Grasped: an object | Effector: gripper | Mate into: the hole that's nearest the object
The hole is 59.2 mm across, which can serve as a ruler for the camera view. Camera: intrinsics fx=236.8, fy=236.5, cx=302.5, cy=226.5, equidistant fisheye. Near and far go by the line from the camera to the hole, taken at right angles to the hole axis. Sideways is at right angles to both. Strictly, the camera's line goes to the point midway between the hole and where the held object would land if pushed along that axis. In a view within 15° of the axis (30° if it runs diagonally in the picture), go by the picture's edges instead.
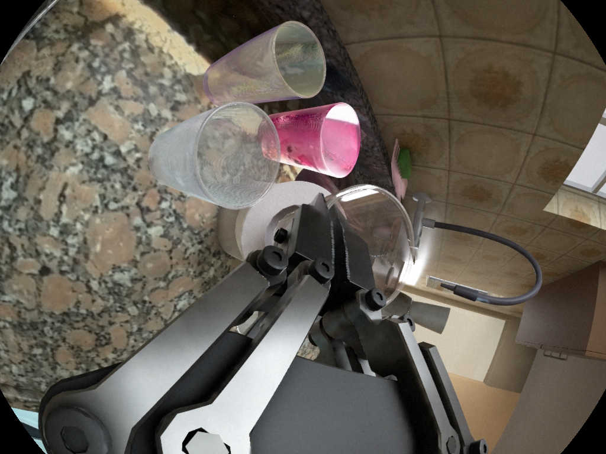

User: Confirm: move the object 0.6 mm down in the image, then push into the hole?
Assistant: Not yet. That move goes the wrong way. Tilt the object's back end 7° down in the image, pivoting on its leading end. Move the object 0.6 mm up in the image. Then slide it straight in.
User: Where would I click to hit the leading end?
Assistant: [300, 241]
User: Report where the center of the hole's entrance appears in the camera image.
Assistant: [298, 239]
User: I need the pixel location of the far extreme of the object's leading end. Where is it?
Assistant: [324, 253]
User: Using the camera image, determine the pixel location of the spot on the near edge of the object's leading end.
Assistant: [274, 227]
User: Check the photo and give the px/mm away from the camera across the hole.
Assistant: 1.1
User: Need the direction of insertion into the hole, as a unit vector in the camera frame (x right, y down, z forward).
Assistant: [-0.34, -0.12, 0.93]
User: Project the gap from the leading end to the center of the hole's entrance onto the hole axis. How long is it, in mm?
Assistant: 4.4 mm
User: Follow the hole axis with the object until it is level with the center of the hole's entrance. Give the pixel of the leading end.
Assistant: [298, 240]
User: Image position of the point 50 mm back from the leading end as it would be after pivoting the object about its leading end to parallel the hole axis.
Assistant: [327, 254]
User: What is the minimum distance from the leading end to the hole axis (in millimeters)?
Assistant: 0.7 mm
